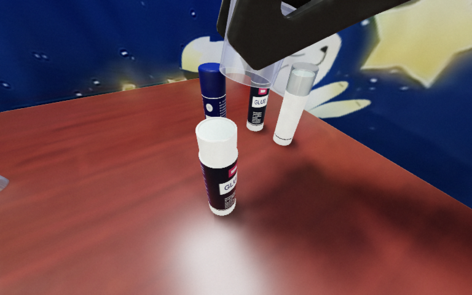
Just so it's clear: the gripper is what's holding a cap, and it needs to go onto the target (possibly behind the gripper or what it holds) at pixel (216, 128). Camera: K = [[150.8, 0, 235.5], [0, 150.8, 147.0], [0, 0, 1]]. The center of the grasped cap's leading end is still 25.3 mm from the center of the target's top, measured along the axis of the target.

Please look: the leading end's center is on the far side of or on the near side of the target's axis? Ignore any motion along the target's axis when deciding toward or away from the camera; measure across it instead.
far side
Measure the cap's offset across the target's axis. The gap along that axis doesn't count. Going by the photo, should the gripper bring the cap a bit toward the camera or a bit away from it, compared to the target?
A bit toward the camera, 4 mm.
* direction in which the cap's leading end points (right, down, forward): [-0.25, 0.75, 0.62]
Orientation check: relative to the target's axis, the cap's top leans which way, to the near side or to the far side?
far side
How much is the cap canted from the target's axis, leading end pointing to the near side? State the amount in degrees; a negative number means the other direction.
4.5
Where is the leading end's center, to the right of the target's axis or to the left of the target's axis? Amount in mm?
15 mm right
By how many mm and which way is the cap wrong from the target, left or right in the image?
15 mm right
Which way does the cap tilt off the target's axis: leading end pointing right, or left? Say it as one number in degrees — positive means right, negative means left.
-13.1
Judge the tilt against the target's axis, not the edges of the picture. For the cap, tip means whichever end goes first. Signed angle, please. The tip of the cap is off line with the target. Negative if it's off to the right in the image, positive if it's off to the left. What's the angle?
13.1°
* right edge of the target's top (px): x=237, y=128
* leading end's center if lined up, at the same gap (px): x=212, y=80
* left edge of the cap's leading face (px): x=219, y=69
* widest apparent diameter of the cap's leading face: 56 px
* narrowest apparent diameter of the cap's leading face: 14 px
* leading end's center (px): x=246, y=76
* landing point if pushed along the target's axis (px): x=243, y=123
